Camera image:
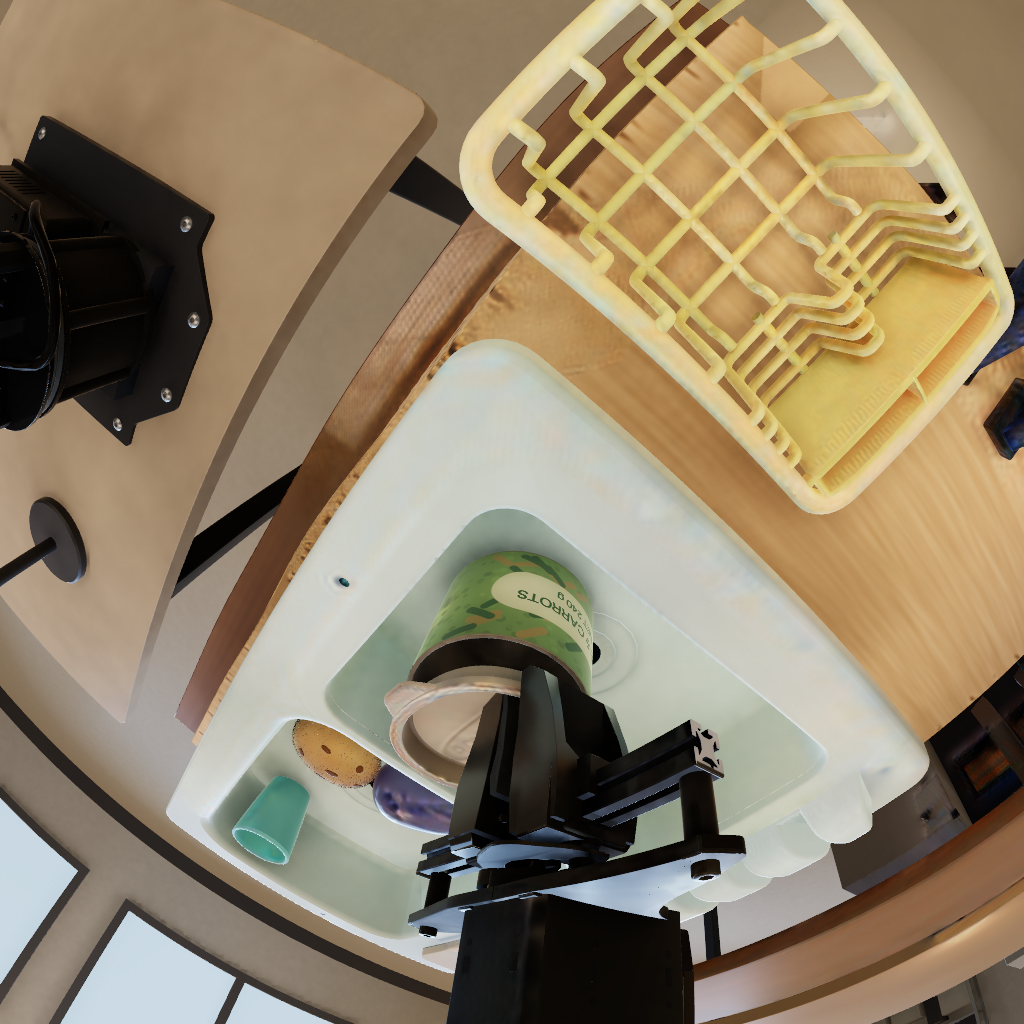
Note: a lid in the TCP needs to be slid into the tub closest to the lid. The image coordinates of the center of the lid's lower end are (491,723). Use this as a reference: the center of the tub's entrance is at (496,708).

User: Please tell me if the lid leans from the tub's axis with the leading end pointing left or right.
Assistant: left
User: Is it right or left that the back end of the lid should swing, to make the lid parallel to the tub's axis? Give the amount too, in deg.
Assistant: left, 6°
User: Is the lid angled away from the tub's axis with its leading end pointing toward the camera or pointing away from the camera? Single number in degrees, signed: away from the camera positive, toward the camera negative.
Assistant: -7
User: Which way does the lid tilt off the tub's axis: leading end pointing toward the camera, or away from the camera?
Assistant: toward
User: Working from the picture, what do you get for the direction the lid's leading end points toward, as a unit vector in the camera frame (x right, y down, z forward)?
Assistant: [0.07, -0.52, 0.85]
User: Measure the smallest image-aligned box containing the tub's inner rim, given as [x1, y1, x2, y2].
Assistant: [411, 639, 584, 764]
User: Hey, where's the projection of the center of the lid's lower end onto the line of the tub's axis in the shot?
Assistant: (492,723)
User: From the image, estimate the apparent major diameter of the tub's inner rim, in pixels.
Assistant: 176 px
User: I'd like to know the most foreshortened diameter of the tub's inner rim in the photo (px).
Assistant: 121 px
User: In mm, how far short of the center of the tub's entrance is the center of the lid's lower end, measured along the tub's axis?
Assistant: 7.1 mm
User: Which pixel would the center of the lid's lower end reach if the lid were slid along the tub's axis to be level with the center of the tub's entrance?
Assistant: (494,708)
